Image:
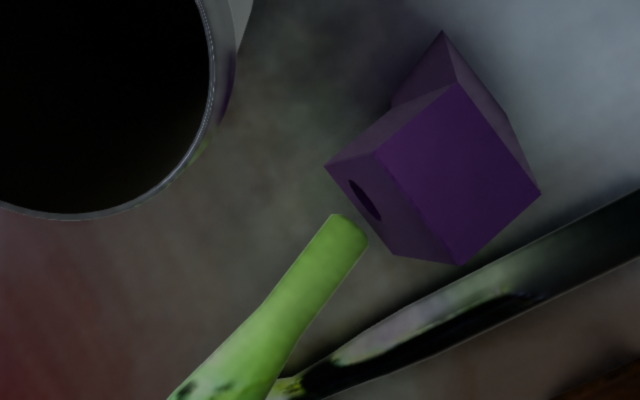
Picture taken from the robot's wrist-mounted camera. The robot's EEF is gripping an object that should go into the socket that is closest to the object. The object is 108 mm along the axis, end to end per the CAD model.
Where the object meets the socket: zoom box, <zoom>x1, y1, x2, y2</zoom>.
<zoom>200, 110, 440, 350</zoom>
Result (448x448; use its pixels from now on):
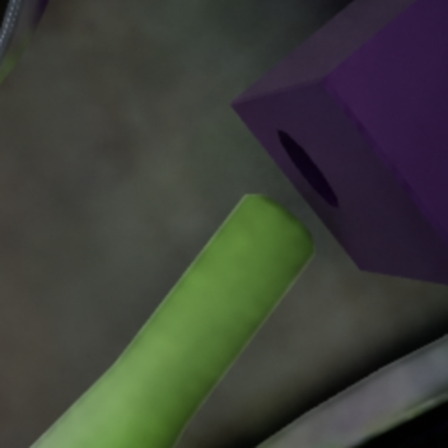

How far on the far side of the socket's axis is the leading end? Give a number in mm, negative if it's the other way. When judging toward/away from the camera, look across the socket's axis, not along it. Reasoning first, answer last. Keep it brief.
Leading end at (290, 212), socket at (308, 169)
Gap along the axis ≈ 3.8 mm
Pushed straight in, it lands at (313, 192)
Its miss has a component of 11.7 px further from the camera
Scale that way ≈ 1.86 px/mm
Offset = 11.7 / 1.86 = 6.3 mm
Final answer: 6.3
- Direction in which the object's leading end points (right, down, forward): [0.60, -0.77, 0.21]
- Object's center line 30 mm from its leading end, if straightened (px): (102, 372)
